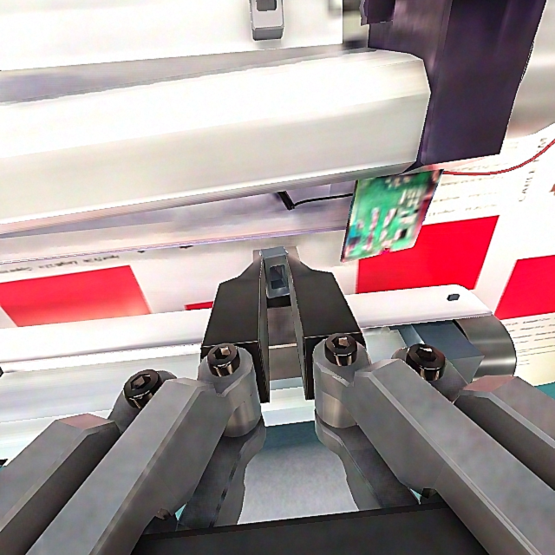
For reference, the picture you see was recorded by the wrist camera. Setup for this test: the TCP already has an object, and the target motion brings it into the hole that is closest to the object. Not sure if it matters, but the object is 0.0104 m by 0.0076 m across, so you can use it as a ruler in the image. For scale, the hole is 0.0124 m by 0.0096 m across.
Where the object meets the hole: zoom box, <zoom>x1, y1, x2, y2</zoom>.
<zoom>230, 240, 330, 340</zoom>
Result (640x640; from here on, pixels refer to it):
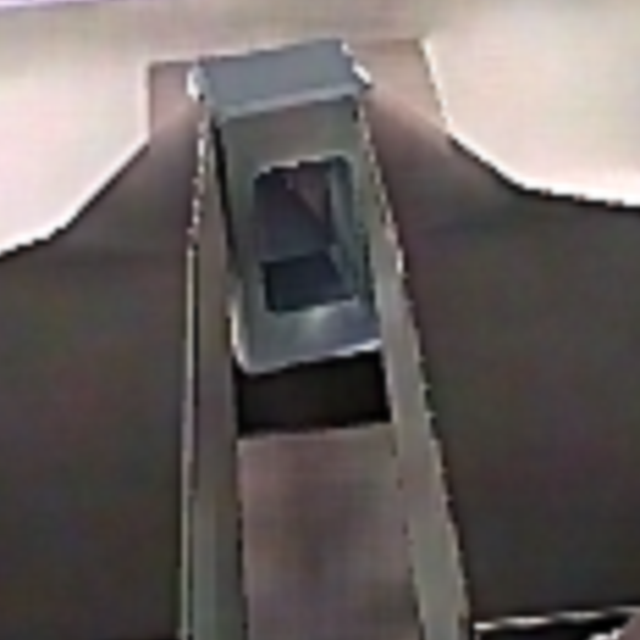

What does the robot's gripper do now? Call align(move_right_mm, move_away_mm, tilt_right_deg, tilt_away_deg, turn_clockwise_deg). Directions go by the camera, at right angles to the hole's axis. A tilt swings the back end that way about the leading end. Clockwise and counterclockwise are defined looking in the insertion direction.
align(-0.2, -0.2, 1, -1, 9)

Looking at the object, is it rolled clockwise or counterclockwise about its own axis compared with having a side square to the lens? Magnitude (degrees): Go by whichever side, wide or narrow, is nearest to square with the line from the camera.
Counterclockwise, 10.8°

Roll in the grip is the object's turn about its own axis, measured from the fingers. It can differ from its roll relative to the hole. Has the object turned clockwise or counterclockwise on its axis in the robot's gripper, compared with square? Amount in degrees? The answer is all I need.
Counterclockwise, 11.2°
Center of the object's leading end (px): x=306, y=334
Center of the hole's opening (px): x=307, y=382
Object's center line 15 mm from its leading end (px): x=286, y=138
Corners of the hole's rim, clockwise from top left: x=216, y=351, x=387, y=334, x=405, y=415, x=221, y=434
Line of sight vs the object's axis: 56.4°
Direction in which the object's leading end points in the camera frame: [0.09, 0.86, 0.51]
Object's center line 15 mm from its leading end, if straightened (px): x=291, y=139
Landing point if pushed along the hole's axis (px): x=310, y=380
